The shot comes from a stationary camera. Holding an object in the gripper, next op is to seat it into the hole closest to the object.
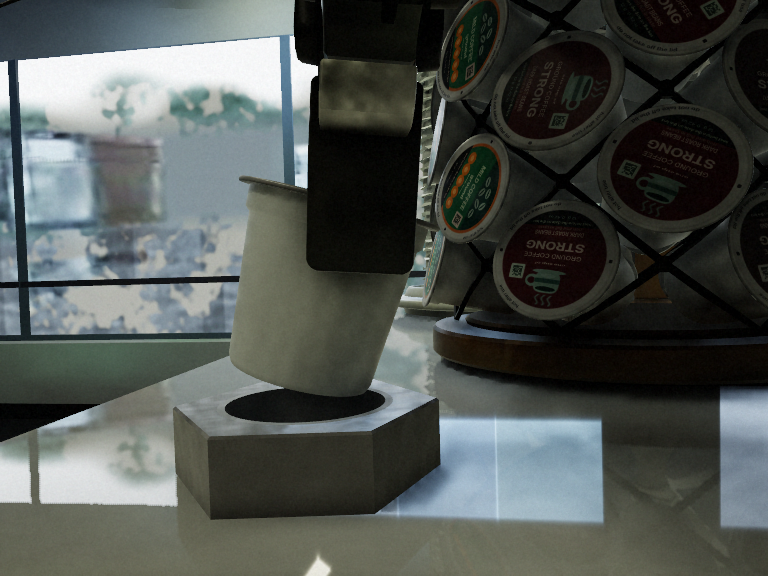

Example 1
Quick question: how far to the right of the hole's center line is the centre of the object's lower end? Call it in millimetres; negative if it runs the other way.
-1

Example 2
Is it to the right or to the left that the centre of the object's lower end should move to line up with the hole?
right

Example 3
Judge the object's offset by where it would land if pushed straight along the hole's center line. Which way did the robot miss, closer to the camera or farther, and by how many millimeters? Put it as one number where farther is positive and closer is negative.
+3 mm

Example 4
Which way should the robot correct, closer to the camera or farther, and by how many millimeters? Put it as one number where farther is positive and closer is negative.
-3 mm

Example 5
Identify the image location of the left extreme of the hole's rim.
(224, 406)

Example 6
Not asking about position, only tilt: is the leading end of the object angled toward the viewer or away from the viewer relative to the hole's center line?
away

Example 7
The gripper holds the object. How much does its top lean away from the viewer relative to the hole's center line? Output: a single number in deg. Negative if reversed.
-5

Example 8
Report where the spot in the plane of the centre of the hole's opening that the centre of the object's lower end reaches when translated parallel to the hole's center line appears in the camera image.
(300, 399)

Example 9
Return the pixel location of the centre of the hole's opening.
(306, 401)

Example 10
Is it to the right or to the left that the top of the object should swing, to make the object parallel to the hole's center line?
left

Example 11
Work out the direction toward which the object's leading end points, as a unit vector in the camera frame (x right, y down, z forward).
[-0.25, 0.97, 0.08]

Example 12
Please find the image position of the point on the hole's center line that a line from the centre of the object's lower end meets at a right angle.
(305, 375)

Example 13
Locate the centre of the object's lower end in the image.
(299, 373)

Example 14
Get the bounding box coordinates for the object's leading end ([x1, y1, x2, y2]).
[228, 351, 368, 399]

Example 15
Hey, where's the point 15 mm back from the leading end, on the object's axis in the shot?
(313, 316)

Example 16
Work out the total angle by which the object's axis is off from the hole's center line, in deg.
16
